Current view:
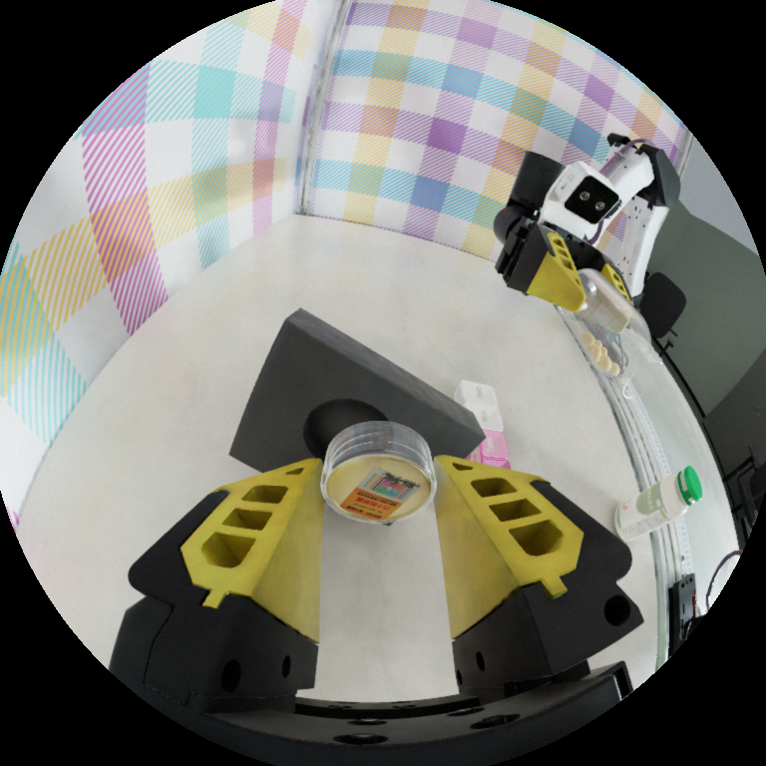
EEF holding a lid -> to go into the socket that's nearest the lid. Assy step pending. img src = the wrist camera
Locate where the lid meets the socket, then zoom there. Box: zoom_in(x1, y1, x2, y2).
zoom_in(280, 320, 520, 560)
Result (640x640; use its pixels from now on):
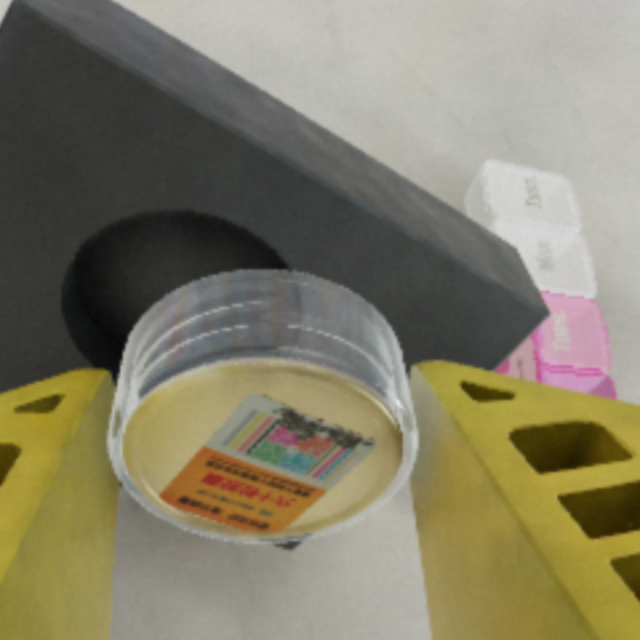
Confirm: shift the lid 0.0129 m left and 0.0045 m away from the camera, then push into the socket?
Yes. It's already straight, so go ahead.
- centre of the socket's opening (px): (180, 316)
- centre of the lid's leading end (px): (262, 380)
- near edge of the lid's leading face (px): (276, 268)
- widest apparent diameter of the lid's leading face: 279 px
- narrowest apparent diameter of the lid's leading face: 198 px
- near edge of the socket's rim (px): (184, 210)
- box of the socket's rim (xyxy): [62, 210, 302, 402]
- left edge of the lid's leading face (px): (122, 369)
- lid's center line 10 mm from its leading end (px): (262, 434)
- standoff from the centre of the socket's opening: 0.0187 m
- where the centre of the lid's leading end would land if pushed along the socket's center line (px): (262, 300)
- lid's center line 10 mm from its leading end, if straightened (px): (262, 432)
